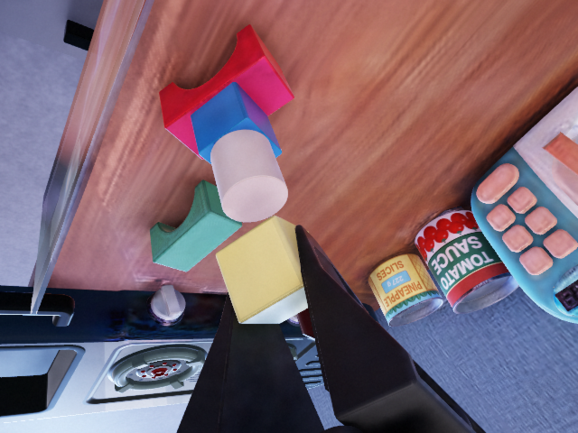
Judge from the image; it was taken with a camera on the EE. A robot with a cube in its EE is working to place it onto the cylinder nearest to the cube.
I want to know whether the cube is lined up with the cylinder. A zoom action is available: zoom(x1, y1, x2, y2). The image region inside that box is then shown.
zoom(160, 130, 370, 340)
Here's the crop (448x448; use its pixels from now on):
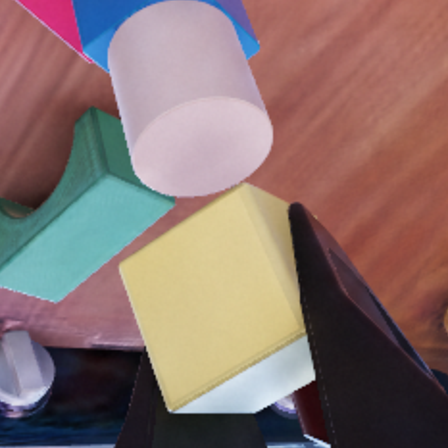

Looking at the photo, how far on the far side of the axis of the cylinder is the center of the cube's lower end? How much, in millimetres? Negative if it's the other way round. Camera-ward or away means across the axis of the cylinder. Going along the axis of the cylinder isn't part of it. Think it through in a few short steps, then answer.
Leading end at [221, 237], cylinder at [204, 151]
Gap along the axis ≈ 19.7 mm
Pushed straight on, it lands at [198, 159]
Its miss has a component of 6.3 px away from the camera
Scale that way ≈ 3.25 px/mm
Offset = 6.3 / 3.25 = 1.9 mm
Answer: +1.9

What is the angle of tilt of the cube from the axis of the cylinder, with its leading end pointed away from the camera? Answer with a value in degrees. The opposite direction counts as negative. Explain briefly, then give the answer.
Leading end at [221, 237]
20 mm back along its center line: [262, 333]
If it were straight, that would be at [249, 329]
The difference has a component of 10.8 px away from the camera
At about 2.74 px/mm, that's 10.8 / 2.74 = 3.9 mm
Its tail end leans asin(3.9 / 20) = 11° that way, so its leading end points towards the camera
Answer: -11

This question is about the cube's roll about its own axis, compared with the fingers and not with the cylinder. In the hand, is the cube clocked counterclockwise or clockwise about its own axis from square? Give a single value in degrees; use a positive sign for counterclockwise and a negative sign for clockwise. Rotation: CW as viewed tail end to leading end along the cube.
-1
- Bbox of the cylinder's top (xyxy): [132, 98, 273, 198]
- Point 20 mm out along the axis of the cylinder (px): [229, 230]
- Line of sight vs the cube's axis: 67 deg
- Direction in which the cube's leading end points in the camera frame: [-0.39, -0.82, 0.42]
